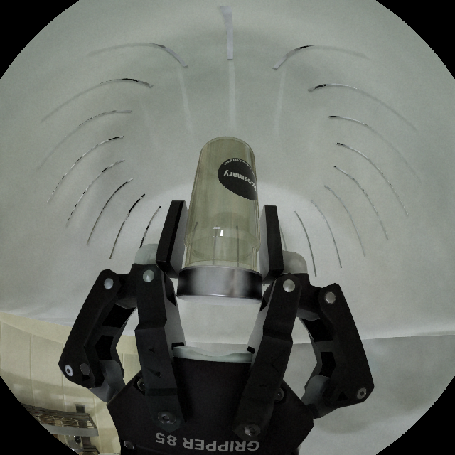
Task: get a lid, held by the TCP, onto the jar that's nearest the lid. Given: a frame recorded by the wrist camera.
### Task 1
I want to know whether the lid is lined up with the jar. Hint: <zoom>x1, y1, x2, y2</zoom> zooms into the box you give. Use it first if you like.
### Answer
<zoom>150, 230, 280, 360</zoom>
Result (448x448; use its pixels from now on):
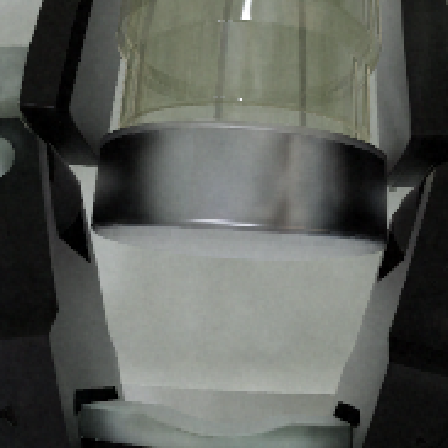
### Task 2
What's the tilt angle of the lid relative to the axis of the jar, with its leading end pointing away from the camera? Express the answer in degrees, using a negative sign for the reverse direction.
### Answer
-1
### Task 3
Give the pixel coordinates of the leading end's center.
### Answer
(243, 160)
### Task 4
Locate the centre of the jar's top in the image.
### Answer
(243, 142)
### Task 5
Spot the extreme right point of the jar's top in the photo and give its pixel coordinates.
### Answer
(369, 147)
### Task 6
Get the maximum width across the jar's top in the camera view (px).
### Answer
253
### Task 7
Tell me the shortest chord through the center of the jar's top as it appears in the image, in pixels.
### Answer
68
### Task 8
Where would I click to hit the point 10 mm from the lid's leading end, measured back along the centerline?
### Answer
(239, 224)
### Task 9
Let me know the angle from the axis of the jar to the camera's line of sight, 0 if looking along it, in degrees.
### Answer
75
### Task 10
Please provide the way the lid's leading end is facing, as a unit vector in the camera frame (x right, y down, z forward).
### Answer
[0.04, -0.88, 0.48]
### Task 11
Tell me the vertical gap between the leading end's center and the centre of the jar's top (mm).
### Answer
2.3
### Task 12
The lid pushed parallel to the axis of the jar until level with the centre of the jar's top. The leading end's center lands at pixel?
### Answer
(243, 146)
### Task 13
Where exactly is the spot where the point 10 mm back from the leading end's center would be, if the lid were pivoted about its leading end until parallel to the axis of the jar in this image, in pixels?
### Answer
(240, 224)
